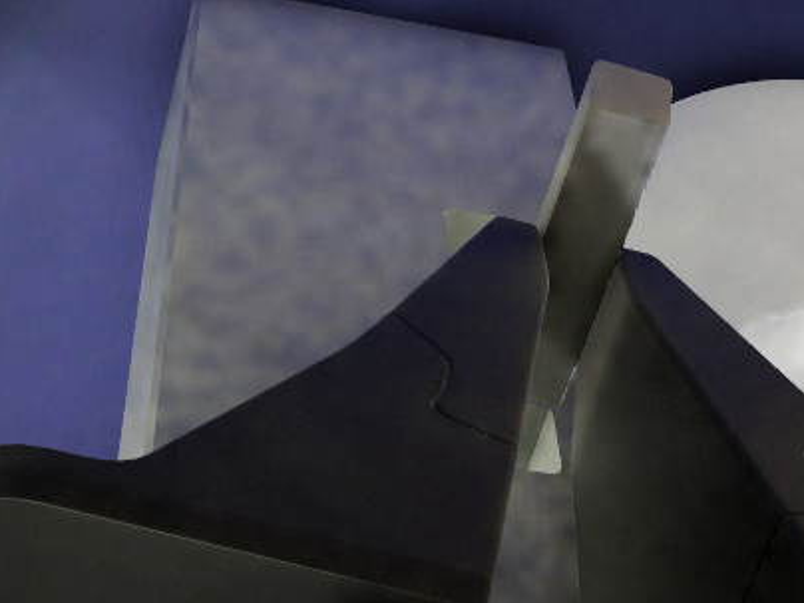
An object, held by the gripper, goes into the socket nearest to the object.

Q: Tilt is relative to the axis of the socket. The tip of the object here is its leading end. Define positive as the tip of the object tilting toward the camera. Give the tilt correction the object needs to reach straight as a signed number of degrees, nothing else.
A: 4
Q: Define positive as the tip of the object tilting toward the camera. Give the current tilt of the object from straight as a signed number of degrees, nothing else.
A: -4
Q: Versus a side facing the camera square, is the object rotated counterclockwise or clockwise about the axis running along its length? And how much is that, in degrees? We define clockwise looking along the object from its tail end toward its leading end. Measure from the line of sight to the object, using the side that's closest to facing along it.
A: counterclockwise, 9°
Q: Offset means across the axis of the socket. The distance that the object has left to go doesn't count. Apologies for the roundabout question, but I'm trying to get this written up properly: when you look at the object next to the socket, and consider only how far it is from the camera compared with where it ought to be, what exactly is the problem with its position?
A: It's too far from the camera
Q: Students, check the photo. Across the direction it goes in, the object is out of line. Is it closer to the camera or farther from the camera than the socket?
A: Farther
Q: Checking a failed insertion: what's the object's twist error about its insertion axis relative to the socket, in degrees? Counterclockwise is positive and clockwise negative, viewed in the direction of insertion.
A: -11°
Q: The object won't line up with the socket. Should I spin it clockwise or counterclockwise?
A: Spin it 11° counterclockwise.
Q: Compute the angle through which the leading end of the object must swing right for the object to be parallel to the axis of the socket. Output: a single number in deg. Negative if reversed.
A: +1
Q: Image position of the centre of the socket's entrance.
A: (511, 433)
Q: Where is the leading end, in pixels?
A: (527, 373)
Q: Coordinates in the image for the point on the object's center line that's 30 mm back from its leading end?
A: (622, 118)
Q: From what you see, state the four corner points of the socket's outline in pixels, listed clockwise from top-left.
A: (462, 393), (552, 406), (562, 475), (468, 462)
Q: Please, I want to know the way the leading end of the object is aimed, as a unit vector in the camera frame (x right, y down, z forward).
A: [-0.26, 0.84, 0.48]
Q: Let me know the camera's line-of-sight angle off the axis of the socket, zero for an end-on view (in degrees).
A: 50°
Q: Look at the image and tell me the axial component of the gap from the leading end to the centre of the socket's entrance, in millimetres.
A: 3.8 mm
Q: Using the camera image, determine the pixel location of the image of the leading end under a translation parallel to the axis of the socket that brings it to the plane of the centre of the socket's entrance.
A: (516, 404)
